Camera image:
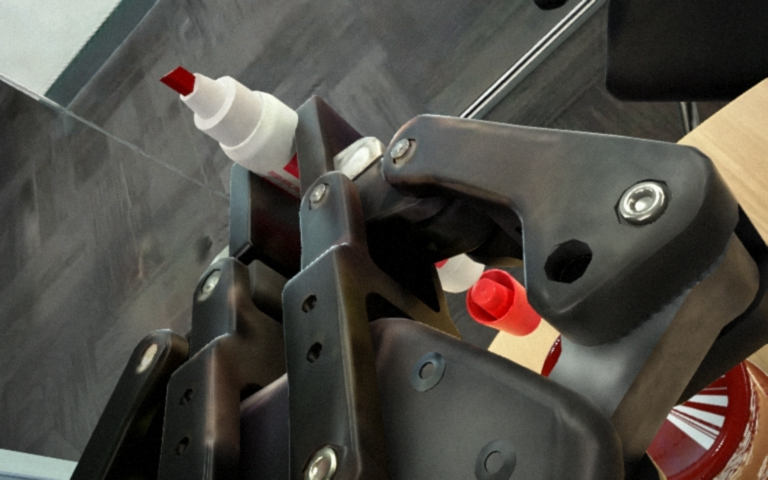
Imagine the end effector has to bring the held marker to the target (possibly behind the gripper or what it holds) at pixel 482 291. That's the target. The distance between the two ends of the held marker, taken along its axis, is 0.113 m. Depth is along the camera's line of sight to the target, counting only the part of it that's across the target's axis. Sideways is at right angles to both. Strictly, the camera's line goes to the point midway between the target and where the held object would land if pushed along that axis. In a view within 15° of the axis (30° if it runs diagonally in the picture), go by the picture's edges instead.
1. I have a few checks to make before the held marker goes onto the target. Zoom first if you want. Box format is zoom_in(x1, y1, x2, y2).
zoom_in(420, 190, 540, 310)
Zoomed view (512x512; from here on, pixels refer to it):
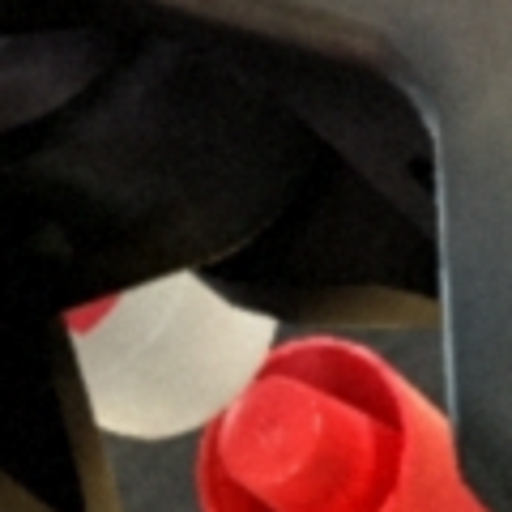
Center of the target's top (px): [265, 431]
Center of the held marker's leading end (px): [172, 323]
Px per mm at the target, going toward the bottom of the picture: 13.2
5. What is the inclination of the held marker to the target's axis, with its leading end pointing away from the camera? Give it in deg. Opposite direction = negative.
1
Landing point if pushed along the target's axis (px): [273, 388]
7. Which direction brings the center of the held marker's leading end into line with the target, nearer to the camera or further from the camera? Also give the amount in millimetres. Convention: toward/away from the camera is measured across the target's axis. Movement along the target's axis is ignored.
2 mm nearer
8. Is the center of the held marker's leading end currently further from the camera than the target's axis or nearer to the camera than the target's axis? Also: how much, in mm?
2 mm further
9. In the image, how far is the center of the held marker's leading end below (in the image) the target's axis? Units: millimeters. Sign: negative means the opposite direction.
-3
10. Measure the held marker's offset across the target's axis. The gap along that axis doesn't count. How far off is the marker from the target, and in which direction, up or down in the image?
3 mm up
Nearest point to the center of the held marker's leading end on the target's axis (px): [164, 367]
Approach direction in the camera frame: [0.61, 0.37, 0.70]
